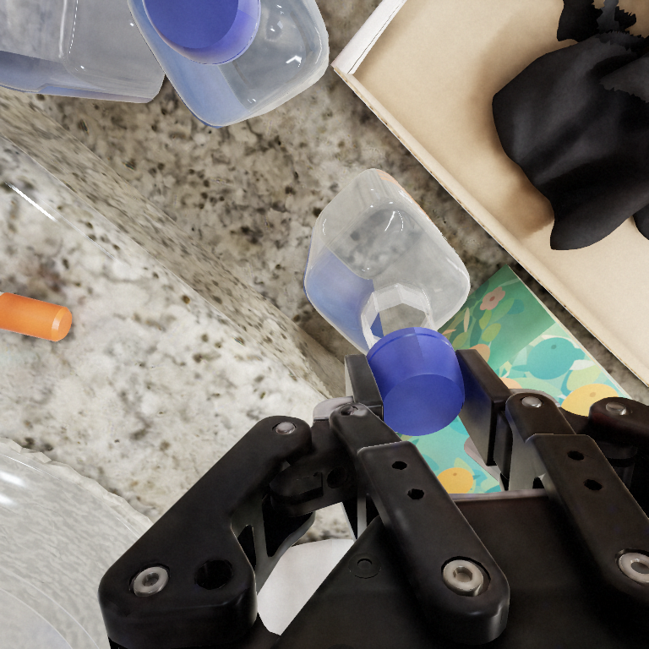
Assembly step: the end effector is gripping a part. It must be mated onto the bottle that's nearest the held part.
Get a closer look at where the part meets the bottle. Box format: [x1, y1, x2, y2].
[270, 210, 480, 420]
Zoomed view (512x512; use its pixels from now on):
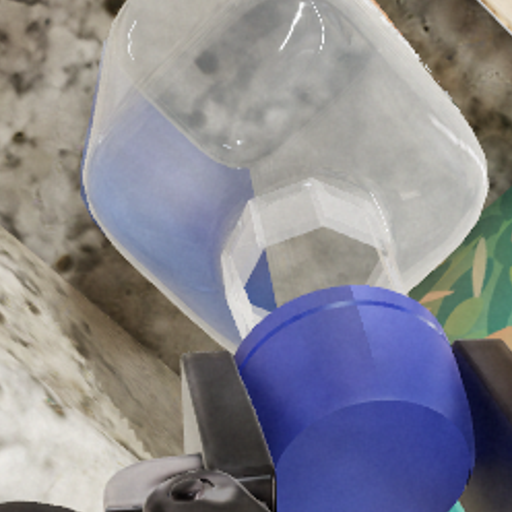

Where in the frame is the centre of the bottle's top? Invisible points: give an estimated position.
[317, 302]

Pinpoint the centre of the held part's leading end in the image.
[337, 375]

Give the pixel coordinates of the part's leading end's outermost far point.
[360, 457]

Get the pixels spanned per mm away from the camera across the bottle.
6.3

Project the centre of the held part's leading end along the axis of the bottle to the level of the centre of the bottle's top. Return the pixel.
[330, 353]

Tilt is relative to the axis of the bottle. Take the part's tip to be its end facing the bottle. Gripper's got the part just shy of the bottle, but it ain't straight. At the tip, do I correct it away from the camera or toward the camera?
Away

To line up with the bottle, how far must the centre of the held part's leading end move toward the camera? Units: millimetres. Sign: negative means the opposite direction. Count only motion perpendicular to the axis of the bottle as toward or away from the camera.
9

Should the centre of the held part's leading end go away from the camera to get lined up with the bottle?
No
